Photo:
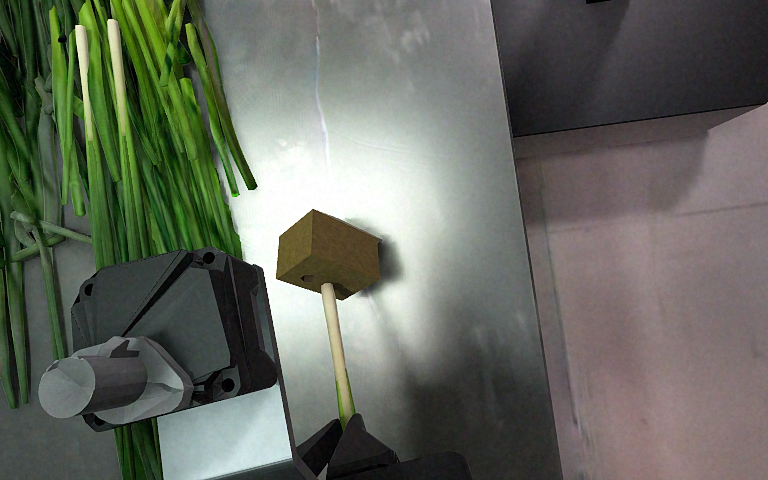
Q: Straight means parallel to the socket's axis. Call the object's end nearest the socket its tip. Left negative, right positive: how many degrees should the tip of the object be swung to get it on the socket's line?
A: 9°

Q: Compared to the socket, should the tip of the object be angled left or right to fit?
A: Right.

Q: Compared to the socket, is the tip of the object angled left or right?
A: Left.

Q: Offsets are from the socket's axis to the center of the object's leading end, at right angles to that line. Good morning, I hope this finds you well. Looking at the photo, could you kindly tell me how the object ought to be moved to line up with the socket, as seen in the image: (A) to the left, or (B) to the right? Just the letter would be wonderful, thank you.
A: A

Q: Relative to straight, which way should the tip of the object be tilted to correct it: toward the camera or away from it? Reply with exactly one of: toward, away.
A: away
